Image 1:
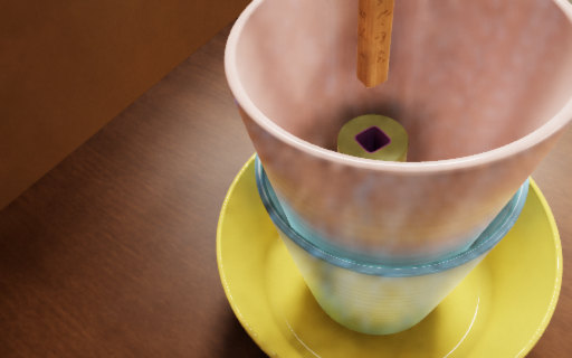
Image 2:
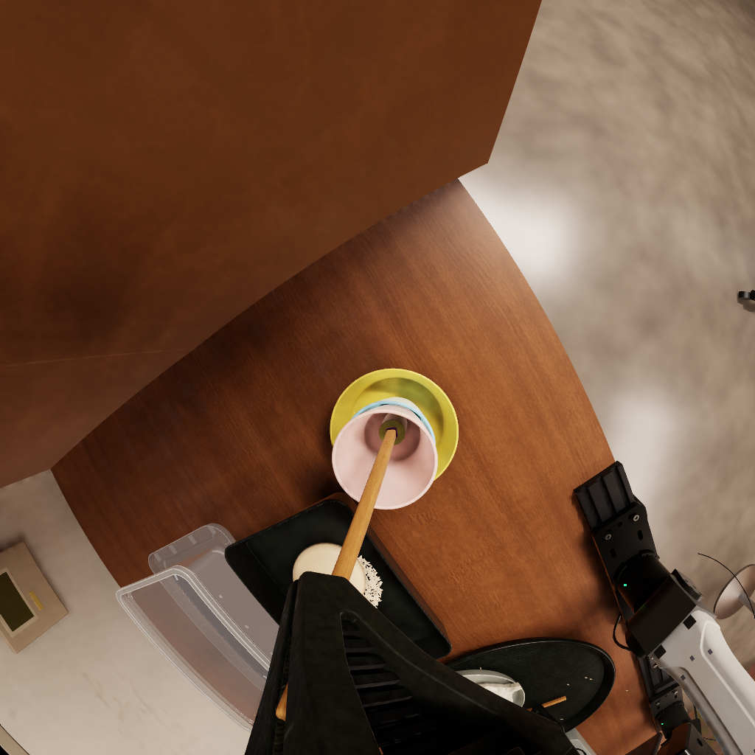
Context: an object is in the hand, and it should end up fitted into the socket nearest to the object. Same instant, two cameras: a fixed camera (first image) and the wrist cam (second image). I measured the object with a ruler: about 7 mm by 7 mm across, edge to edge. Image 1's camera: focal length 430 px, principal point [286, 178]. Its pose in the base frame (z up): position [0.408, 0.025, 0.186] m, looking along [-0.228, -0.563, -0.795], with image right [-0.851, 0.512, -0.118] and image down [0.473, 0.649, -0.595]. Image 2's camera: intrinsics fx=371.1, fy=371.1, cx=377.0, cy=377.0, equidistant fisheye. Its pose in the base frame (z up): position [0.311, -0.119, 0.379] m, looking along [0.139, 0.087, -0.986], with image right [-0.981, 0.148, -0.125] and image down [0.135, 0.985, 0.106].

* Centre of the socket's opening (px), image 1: [372, 139]
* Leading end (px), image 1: [371, 79]
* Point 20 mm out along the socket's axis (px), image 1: [375, 91]
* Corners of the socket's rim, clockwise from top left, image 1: [353, 137], [374, 125], [392, 141], [370, 153]
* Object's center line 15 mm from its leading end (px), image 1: [374, 33]
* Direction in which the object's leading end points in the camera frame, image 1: [0.12, 0.60, 0.79]
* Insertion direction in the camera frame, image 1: [0.12, 0.60, 0.79]
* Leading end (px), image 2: [391, 433]
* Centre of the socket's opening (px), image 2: [391, 432]
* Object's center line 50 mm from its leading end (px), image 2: [384, 453]
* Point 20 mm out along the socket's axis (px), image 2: [389, 439]
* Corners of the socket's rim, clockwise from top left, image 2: [386, 428], [396, 427], [397, 437], [387, 438]
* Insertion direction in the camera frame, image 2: [0.12, -0.11, 0.99]
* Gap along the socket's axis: 20.3 mm
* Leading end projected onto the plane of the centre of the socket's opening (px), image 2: [393, 427]
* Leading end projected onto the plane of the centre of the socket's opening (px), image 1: [369, 128]

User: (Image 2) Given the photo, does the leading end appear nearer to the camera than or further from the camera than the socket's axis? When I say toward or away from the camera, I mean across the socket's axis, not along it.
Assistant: Nearer

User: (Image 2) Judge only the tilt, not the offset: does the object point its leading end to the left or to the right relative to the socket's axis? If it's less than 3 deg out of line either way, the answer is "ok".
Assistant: ok

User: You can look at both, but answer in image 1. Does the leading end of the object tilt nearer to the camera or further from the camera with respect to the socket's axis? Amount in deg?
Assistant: 0.0 deg
